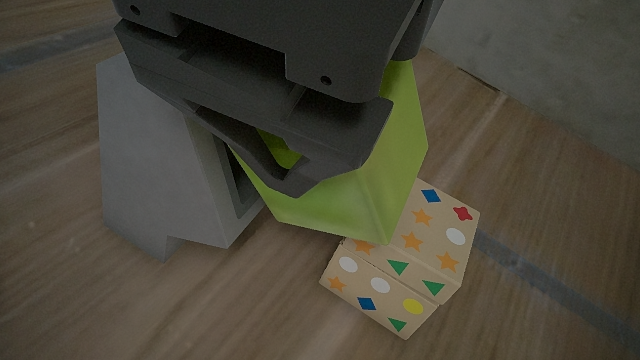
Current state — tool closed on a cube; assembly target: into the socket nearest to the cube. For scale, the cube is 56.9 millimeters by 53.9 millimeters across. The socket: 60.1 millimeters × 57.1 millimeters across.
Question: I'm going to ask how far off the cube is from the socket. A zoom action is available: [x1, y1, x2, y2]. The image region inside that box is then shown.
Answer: [160, 0, 510, 350]
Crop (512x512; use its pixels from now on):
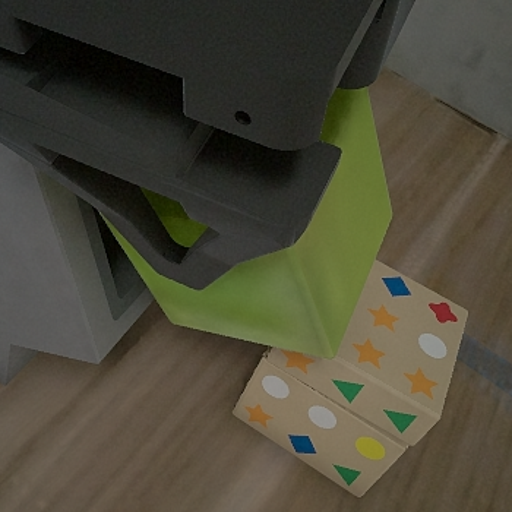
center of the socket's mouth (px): (150, 171)
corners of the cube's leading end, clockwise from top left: (189, 75), (241, 198), (169, 324), (93, 208)
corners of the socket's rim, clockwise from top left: (68, 122), (180, 48), (208, 205), (119, 301)
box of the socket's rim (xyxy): [68, 48, 208, 301]
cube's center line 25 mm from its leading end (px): (248, 211)
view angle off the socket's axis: 57.3 degrees
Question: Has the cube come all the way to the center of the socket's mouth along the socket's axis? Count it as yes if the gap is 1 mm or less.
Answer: no
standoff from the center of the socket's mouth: 8.1 mm
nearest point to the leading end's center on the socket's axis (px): (173, 172)
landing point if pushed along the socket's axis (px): (157, 200)
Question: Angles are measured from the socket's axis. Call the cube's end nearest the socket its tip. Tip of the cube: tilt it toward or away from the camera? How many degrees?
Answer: Toward, 4.9°
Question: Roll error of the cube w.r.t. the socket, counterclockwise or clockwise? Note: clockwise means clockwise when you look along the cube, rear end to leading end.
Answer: counterclockwise
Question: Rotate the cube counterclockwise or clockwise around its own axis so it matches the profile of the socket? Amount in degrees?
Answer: 17.6 degrees clockwise
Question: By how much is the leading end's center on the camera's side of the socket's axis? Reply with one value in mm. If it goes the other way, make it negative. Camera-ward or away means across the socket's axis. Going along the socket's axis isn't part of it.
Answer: -5.3
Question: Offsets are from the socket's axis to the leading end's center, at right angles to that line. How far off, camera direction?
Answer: 5.3 mm too far from the camera.
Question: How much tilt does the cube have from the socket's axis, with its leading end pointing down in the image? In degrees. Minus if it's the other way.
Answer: -0.7
